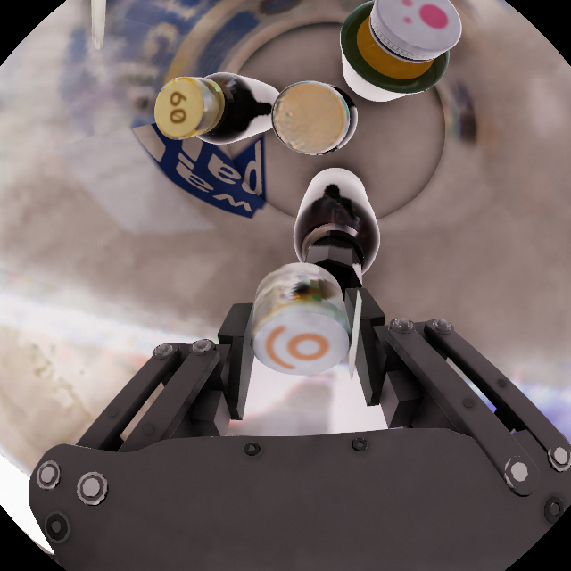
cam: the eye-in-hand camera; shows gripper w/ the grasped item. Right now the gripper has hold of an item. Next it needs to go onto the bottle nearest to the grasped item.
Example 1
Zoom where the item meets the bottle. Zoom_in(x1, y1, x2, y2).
zoom_in(230, 180, 410, 360)
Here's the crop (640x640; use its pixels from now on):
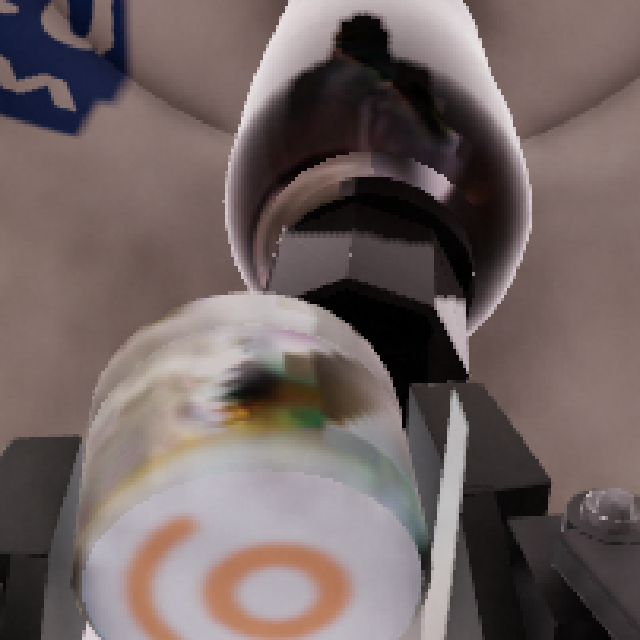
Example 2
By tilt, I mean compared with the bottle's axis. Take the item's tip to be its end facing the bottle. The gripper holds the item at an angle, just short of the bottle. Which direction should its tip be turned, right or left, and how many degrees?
Right, 11 degrees
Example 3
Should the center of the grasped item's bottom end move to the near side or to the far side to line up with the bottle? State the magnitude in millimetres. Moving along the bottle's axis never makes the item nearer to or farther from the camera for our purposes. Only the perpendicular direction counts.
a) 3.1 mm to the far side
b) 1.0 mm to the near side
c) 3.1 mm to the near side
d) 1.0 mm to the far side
a
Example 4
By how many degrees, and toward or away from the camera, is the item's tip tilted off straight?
5 degrees, away from the camera.
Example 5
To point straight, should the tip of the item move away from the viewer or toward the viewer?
toward
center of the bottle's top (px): (353, 375)
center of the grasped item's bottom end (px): (245, 434)
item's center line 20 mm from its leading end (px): (252, 586)
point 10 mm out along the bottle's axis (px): (346, 434)
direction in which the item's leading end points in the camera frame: [0.02, -0.57, 0.82]
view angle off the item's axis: 39°
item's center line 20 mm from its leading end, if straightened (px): (206, 594)
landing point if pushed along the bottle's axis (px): (268, 339)
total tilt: 12°
